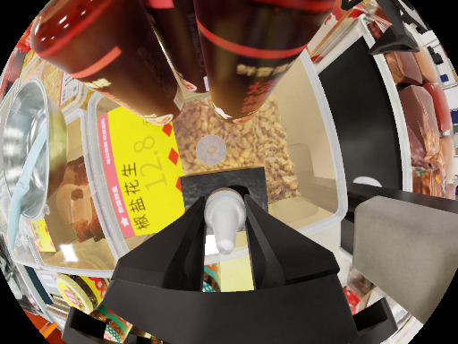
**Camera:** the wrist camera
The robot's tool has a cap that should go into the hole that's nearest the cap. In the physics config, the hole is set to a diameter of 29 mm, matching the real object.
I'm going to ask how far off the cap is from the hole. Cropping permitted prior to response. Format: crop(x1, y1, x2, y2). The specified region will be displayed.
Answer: crop(160, 160, 280, 280)
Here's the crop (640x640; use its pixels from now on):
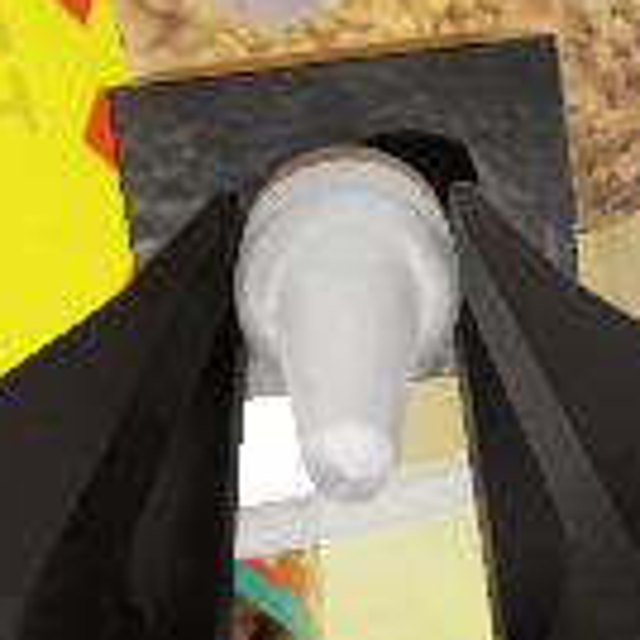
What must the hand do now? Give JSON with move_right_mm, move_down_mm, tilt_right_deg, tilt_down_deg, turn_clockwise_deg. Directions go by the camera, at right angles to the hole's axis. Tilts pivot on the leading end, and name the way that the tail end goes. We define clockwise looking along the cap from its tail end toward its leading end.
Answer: {"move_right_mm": 8.6, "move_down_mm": -0.7, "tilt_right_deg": 0, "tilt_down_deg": -4, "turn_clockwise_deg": 0}
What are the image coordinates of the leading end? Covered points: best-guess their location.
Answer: [346, 243]
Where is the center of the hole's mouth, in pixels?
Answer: [407, 232]
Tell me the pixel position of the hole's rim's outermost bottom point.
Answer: [406, 329]
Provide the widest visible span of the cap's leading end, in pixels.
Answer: 203
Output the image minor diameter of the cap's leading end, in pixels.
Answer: 190
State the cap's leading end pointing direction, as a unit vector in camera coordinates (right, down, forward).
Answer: [-0.03, -0.12, 0.99]
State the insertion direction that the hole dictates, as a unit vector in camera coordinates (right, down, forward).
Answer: [-0.04, -0.05, 1.00]
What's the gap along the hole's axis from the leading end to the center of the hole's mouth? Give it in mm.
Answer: Unclear when looking along the axis: probably 0 to 8 mm. A look from the side would settle it.
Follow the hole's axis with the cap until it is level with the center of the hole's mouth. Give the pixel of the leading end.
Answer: [346, 237]
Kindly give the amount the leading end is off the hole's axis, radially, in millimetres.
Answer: 8.7
